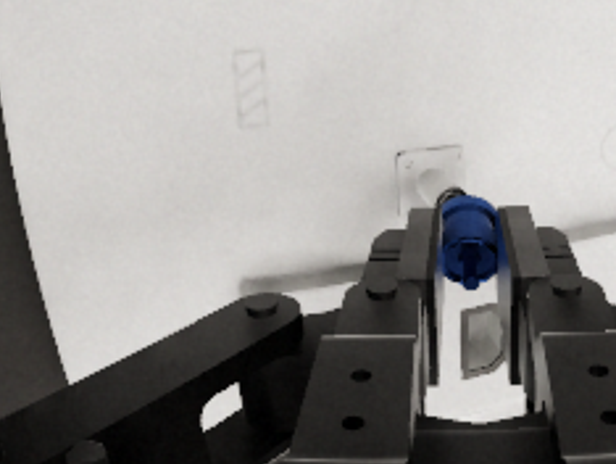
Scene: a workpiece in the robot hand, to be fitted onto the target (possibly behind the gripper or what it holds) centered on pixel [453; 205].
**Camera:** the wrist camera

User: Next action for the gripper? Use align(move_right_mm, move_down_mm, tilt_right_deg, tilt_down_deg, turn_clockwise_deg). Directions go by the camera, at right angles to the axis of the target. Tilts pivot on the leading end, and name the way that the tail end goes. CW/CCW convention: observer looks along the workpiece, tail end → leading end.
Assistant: align(-2.0, -2.3, 19, -13, 0)
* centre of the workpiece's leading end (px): (467,220)
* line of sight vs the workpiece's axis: 36°
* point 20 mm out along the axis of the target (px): (485,239)
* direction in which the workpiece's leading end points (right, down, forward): [-0.01, -0.48, 0.88]
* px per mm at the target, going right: 4.1
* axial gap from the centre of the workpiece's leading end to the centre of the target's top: 4 mm
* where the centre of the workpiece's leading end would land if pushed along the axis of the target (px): (461,213)
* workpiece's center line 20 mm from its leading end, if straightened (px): (502,256)
